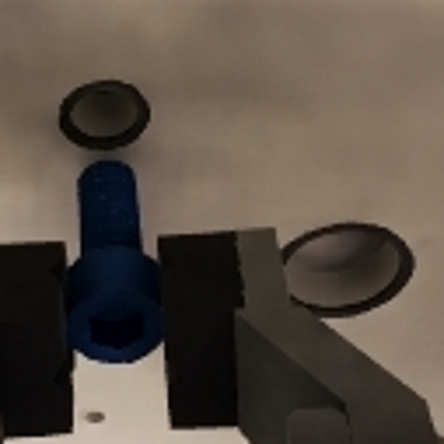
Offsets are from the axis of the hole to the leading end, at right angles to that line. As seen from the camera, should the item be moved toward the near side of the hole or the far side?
near
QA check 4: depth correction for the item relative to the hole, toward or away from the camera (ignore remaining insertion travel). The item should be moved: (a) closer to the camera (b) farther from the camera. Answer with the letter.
a
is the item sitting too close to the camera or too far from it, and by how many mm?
too far from the camera, 10 mm
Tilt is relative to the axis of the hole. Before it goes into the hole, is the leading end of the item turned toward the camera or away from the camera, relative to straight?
away
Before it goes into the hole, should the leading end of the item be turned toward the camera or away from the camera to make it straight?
toward
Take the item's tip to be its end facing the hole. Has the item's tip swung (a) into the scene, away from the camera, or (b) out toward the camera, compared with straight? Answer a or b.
a
